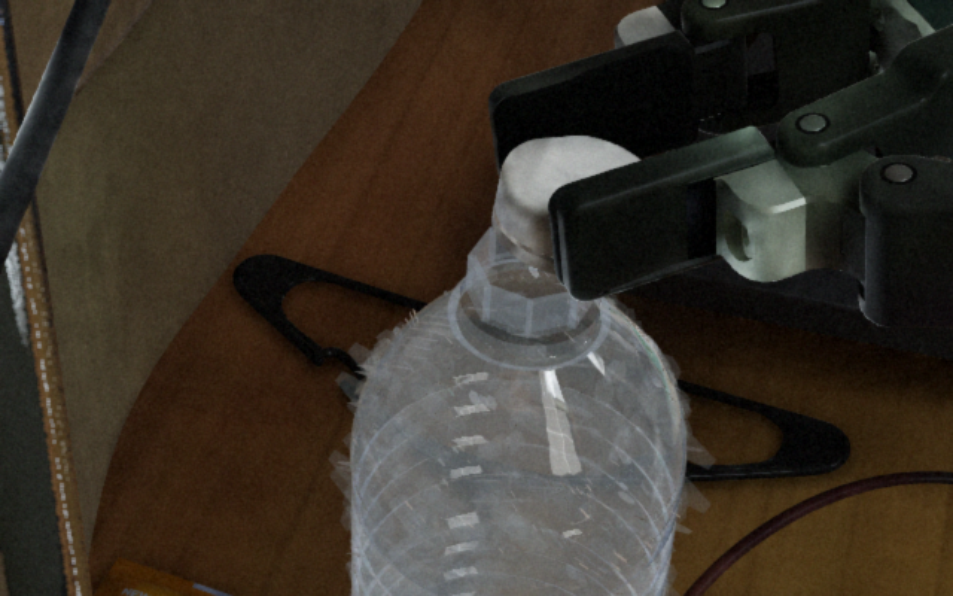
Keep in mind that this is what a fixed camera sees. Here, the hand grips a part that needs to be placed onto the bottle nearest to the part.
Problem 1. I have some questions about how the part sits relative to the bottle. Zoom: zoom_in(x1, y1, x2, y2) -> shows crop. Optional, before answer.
zoom_in(410, 80, 720, 390)
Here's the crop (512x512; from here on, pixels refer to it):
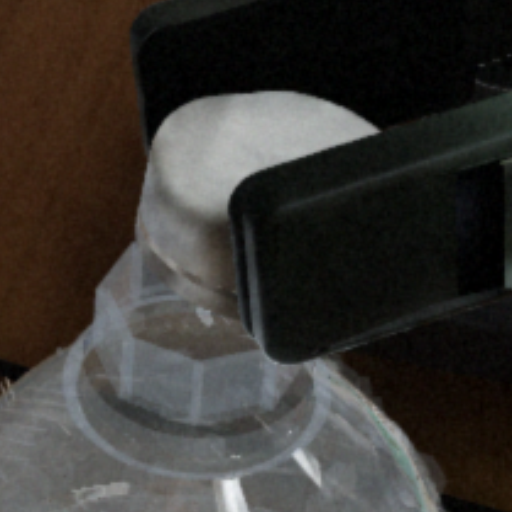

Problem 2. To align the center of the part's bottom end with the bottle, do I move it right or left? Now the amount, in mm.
Left, 6 mm

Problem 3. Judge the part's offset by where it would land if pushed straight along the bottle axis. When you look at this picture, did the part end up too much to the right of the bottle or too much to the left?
right

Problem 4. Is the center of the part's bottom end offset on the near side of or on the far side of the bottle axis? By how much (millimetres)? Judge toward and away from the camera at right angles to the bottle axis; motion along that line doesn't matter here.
Far side, 6 mm

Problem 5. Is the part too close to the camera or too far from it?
Too far

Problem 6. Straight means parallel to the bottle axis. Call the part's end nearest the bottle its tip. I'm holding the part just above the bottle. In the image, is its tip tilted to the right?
No

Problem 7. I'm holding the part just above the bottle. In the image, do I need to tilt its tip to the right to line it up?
Yes

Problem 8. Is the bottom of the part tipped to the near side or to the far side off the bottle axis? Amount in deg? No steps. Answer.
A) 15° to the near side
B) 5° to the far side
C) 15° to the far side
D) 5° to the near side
D

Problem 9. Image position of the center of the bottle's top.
(203, 297)

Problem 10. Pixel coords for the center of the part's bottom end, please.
(265, 247)

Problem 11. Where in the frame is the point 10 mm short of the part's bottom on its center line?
(279, 171)

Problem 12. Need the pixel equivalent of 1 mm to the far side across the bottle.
6.1

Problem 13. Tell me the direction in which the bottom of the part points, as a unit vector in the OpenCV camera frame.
[-0.12, 0.78, 0.61]

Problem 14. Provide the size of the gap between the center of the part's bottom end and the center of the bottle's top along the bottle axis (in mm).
3 mm

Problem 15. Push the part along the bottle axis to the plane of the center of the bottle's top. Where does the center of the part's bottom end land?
(263, 265)
